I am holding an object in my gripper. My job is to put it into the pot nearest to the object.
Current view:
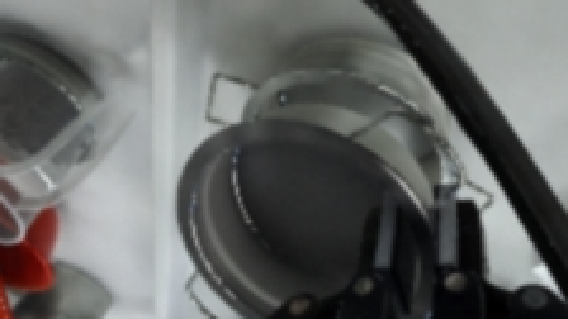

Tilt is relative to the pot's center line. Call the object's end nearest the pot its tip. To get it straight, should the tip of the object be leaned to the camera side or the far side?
Lean it 16° to the camera side.

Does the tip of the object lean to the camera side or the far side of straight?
It leans to the far side, by 16°.

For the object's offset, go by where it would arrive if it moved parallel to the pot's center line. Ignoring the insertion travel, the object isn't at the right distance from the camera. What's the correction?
Move it farther from the camera.

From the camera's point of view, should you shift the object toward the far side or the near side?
The far side

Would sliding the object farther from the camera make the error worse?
No

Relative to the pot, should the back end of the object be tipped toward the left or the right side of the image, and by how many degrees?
Toward the right side, 6 degrees

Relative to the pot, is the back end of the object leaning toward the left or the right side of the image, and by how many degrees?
Toward the left side, 6 degrees
